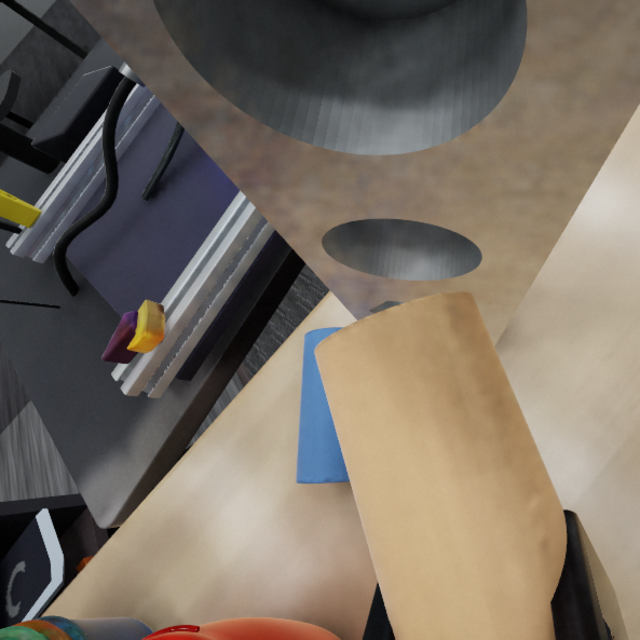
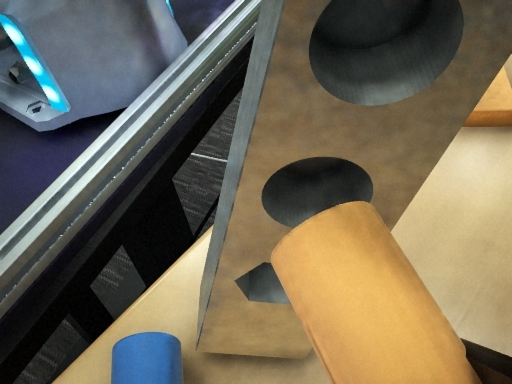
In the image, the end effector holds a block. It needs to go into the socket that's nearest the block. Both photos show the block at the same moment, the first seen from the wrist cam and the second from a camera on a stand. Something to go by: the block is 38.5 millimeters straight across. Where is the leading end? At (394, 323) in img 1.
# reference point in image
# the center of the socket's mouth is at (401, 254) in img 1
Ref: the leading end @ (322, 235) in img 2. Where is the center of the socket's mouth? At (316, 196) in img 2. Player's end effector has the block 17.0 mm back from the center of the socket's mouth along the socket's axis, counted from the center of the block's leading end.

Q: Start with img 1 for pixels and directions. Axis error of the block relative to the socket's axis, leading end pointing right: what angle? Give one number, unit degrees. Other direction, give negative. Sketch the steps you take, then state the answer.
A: Leading end at (394, 323)
50 mm back along its center line: (481, 569)
If it were straight, that would be at (366, 590)
The difference has a component of 113.9 px right
At about 5.3 px/mm, that's 113.9 / 5.3 = 21.5 mm
Its back end leans asin(21.5 / 50) = 25° that way, so its leading end points left
Answer: -25
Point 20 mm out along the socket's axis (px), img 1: (392, 336)
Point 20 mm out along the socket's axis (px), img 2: (322, 243)
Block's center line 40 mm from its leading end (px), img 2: (387, 349)
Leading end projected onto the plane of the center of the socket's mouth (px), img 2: (317, 196)
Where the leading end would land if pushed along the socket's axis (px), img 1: (402, 254)
